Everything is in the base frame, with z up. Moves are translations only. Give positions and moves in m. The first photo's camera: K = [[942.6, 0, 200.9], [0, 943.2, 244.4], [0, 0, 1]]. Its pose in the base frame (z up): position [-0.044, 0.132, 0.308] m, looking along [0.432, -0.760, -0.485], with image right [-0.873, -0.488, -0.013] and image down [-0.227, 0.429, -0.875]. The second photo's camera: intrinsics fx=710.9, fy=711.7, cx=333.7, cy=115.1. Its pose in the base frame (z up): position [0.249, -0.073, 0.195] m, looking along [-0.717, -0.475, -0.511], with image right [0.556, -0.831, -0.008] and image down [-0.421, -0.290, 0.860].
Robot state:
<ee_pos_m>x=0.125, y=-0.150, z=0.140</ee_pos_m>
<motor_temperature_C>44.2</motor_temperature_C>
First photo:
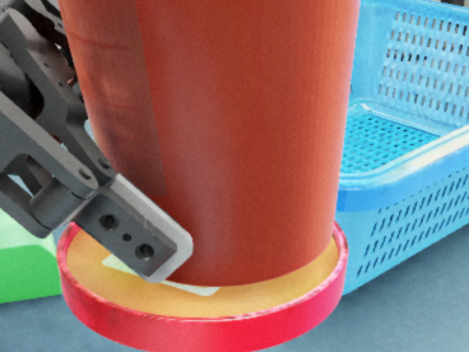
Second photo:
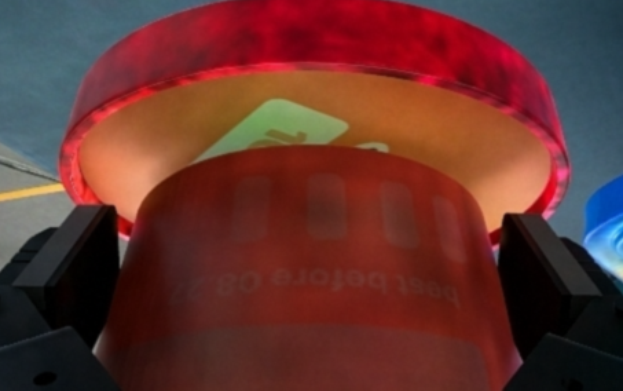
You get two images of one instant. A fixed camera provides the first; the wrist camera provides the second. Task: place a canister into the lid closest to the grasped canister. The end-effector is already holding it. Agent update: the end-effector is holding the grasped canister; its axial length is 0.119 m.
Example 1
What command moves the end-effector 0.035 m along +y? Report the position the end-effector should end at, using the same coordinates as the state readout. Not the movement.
x=0.125, y=-0.115, z=0.140

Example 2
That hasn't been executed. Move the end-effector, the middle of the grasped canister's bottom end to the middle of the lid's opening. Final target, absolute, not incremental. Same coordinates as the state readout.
x=0.134, y=-0.146, z=0.137

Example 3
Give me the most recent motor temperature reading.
44.2 C
